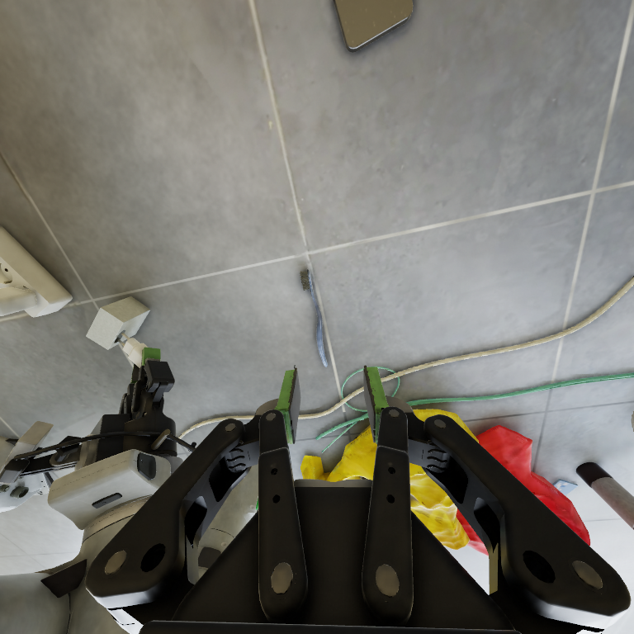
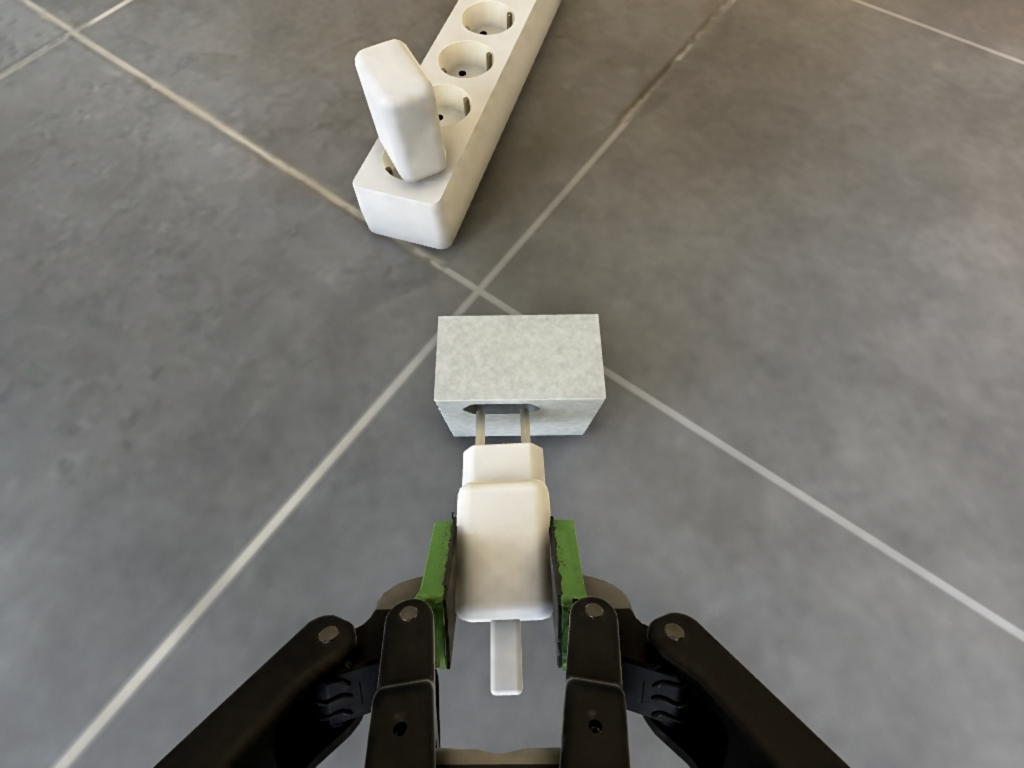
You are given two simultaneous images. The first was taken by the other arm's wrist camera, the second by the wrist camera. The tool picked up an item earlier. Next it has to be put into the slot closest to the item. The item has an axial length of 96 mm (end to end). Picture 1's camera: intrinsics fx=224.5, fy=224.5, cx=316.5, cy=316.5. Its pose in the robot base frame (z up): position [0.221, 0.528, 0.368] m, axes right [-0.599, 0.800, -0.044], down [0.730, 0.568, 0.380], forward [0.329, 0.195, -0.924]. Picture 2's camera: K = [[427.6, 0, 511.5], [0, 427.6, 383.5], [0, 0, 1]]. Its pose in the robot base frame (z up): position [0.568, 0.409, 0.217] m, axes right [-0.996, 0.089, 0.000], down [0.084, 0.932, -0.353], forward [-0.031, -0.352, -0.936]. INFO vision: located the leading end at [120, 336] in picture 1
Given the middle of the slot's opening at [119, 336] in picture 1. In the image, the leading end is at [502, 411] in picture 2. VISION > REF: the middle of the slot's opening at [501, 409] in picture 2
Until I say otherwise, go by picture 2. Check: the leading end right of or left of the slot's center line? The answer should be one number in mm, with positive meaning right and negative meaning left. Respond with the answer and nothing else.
0.4
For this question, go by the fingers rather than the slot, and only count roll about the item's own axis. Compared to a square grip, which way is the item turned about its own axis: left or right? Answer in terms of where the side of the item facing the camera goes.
left
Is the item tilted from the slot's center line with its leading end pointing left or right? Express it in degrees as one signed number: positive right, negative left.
-1
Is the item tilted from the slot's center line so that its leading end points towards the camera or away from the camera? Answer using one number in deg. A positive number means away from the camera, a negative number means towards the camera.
12
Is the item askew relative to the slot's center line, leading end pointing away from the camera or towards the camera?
away
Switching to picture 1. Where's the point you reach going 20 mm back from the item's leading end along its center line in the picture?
[129, 344]
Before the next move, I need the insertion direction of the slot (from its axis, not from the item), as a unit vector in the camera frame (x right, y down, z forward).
[-0.75, -0.62, -0.22]
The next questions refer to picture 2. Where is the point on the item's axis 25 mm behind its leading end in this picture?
[503, 468]
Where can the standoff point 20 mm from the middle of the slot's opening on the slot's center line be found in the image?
[501, 456]
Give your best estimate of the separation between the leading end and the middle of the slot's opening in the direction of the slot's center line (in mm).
0.9
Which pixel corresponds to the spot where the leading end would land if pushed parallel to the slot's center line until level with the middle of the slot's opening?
[502, 409]
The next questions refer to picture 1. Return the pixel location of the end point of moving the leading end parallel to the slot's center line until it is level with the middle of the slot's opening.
[120, 336]
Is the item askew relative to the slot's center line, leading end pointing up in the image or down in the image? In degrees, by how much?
8° up
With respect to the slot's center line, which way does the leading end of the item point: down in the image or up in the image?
up
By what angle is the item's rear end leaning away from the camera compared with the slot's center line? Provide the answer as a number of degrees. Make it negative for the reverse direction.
-8
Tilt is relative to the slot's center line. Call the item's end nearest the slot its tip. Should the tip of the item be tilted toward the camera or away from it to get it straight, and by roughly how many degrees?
Toward the camera, 8°
